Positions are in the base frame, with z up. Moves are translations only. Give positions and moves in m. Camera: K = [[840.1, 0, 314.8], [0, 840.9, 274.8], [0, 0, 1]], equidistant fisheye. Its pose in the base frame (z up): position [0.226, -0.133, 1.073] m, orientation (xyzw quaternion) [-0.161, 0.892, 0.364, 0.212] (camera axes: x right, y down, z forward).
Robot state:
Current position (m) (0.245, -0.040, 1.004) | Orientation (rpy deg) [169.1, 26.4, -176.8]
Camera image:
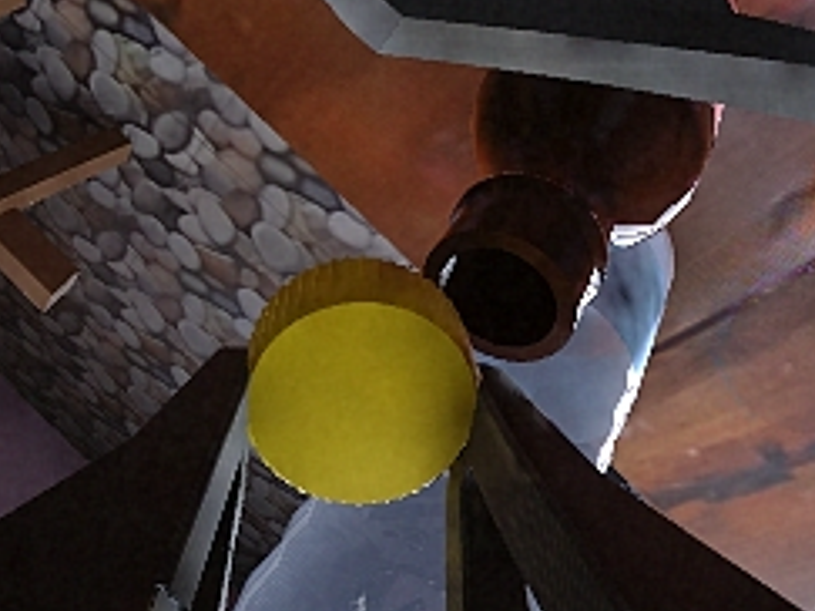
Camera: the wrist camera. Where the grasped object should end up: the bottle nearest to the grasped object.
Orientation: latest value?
[169.1, 26.4, -176.8]
